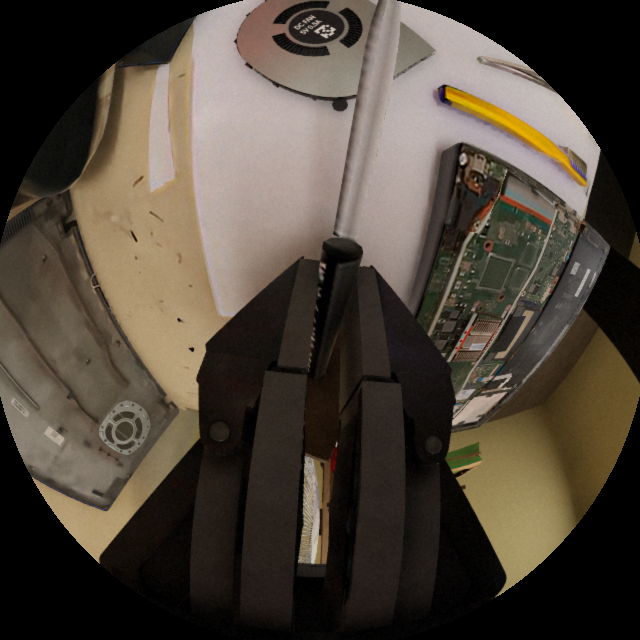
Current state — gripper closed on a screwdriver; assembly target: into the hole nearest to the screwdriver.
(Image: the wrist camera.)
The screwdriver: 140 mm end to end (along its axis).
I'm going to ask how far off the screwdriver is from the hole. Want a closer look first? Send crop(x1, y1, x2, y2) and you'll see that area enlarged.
crop(260, 320, 360, 420)
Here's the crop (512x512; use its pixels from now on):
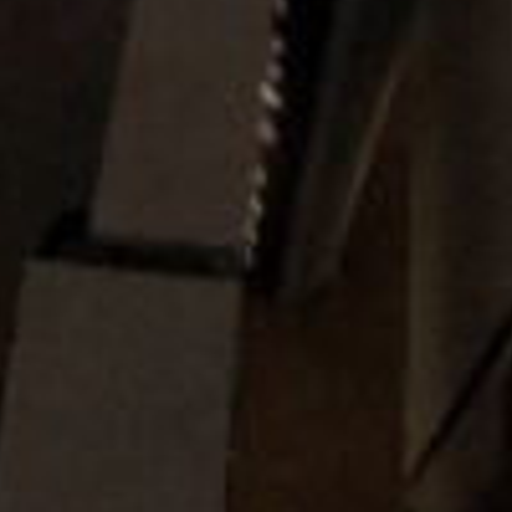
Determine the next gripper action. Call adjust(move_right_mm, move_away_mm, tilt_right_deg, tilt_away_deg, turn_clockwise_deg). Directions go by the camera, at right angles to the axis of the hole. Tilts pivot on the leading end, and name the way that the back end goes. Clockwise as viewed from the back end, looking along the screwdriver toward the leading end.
adjust(0.3, 0.4, -1, -2, 0)
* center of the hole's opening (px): (285, 252)
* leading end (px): (283, 252)
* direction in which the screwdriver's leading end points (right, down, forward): [-0.11, 0.62, 0.78]
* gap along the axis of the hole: 1 mm
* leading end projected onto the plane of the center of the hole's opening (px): (282, 255)
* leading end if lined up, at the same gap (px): (286, 249)
